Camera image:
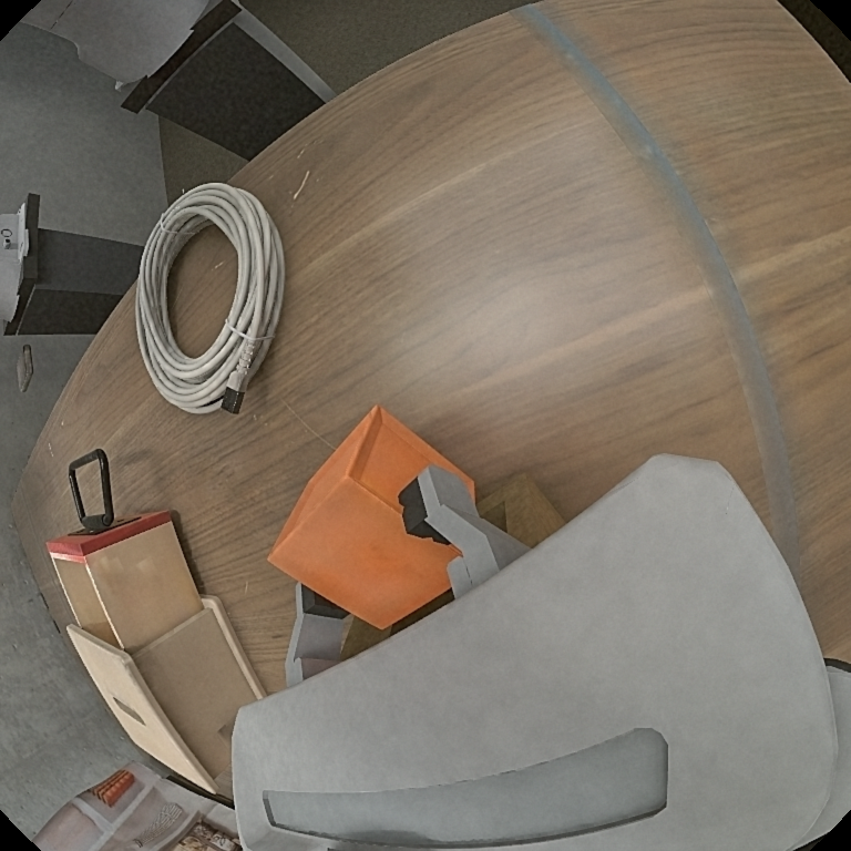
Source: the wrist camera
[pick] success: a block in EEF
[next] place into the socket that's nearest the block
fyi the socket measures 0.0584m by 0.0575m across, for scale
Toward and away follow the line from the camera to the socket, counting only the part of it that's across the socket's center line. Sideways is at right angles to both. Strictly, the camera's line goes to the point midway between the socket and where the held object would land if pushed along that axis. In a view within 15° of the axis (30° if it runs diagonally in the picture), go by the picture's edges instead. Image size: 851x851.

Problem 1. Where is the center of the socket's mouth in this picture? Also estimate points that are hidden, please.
[449, 572]
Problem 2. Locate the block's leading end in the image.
[430, 555]
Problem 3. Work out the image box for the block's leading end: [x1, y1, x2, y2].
[382, 481, 480, 631]
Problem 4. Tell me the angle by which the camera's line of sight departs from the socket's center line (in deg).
61°
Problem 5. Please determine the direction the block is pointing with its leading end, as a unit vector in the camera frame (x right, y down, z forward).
[0.75, 0.62, 0.24]
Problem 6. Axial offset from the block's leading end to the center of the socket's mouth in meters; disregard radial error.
0.0106 m
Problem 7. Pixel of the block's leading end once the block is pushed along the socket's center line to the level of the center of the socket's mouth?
[447, 570]
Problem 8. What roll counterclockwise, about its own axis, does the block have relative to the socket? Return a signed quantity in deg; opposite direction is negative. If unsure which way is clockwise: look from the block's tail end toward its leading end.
-1
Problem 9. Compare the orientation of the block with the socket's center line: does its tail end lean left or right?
left
